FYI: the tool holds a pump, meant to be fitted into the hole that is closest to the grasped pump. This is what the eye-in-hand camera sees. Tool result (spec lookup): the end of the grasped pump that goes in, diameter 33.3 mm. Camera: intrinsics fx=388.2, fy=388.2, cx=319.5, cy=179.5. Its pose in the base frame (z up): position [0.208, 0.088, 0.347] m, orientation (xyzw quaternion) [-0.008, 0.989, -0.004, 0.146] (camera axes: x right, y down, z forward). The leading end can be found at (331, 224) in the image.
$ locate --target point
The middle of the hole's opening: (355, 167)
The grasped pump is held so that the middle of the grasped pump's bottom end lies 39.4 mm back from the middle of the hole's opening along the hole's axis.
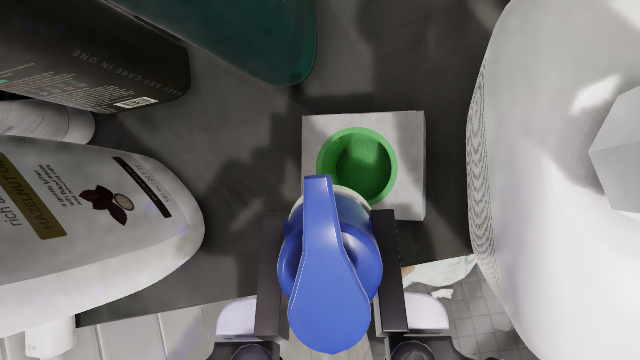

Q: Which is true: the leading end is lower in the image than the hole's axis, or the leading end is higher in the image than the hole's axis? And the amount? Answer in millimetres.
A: Lower, 23.6 mm

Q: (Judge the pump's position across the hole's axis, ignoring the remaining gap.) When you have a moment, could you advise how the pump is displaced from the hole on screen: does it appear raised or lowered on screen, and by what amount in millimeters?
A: Lowered, 23.6 mm

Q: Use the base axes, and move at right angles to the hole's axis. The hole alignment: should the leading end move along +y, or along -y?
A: -y

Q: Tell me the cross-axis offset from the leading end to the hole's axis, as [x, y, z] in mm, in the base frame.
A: [-0.8, -23.6, 0.0]

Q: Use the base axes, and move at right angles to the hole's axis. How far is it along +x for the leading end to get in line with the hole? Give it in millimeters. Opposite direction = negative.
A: -0.8

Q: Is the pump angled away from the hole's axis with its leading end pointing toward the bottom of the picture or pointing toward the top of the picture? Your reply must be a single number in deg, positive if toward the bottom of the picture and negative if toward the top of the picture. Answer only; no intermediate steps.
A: -14.4

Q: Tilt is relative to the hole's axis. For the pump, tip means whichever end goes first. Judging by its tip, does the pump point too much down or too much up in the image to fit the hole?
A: up

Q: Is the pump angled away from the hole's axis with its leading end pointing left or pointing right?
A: Left

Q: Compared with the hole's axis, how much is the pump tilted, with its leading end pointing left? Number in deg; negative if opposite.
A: 14.4

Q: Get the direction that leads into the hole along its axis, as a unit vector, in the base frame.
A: [0.00, 0.00, -1.00]

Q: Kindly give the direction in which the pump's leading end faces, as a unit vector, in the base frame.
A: [0.25, -0.24, -0.94]
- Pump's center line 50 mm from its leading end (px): (331, 291)
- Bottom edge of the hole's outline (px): (355, 203)
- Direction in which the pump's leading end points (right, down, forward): [0.03, -0.24, 0.97]
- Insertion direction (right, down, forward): [0.29, 0.01, 0.96]
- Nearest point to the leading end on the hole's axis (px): (334, 163)
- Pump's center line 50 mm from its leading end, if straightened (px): (282, 243)
